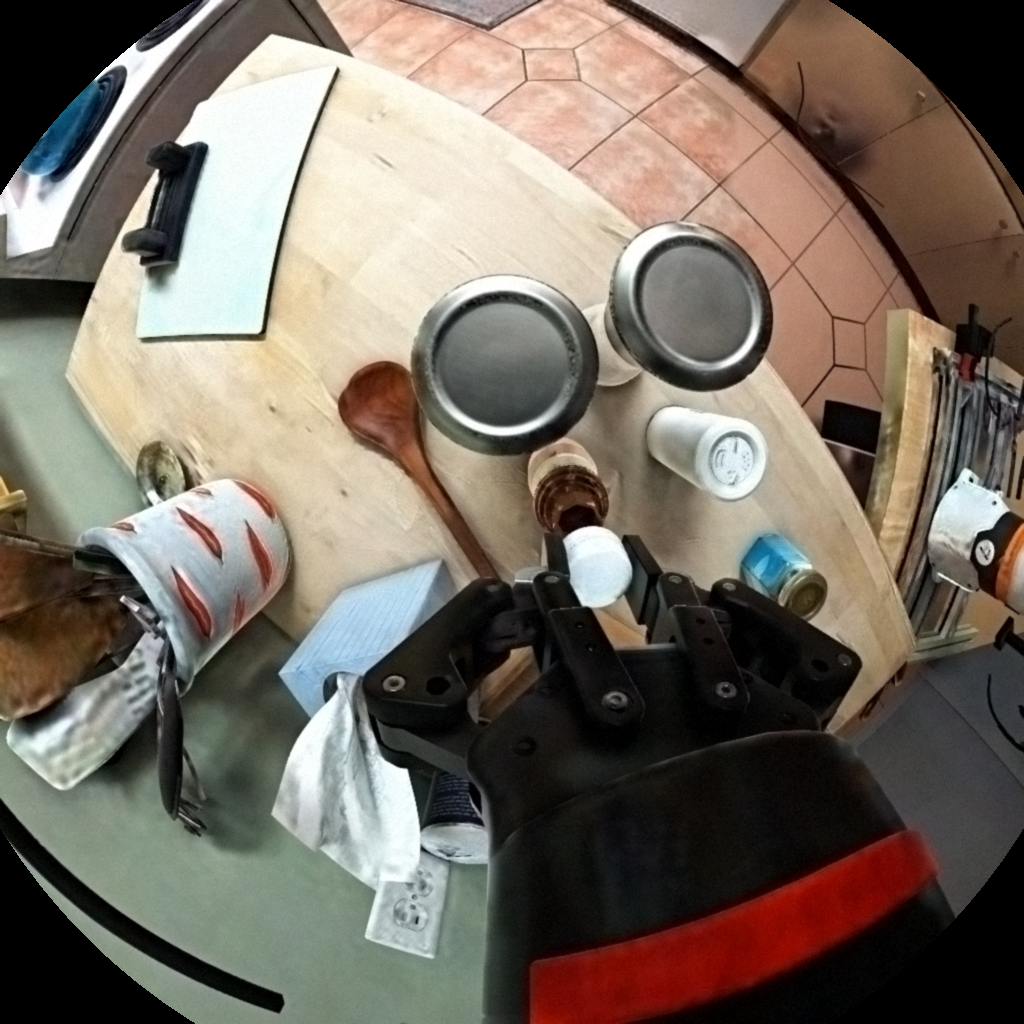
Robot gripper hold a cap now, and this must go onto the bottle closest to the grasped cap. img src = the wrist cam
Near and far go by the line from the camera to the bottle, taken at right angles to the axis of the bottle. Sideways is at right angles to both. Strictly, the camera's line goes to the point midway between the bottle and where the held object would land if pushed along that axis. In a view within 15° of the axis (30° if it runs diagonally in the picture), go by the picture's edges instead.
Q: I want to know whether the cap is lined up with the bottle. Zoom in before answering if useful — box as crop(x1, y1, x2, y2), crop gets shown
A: crop(510, 440, 670, 600)
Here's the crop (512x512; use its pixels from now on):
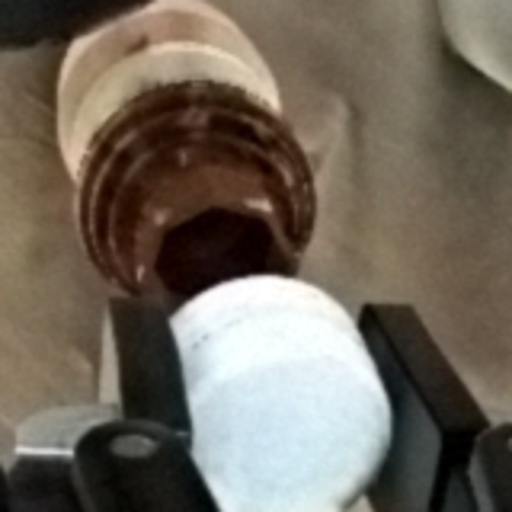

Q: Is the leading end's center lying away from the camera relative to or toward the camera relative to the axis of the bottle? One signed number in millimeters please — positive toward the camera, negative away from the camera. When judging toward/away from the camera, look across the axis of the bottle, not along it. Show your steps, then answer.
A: Leading end at (255, 375), bottle at (219, 274)
Gap along the axis ≈ 26.8 mm
Pushed straight on, it lands at (232, 303)
Its miss has a component of 32.2 px away from the camera
Scale that way ≈ 6.15 px/mm
Offset = 32.2 / 6.15 = 5.2 mm
Answer: -5.2

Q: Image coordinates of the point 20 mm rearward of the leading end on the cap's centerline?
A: (283, 453)

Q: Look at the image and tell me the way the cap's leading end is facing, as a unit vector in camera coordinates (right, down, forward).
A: [0.00, -0.37, 0.93]
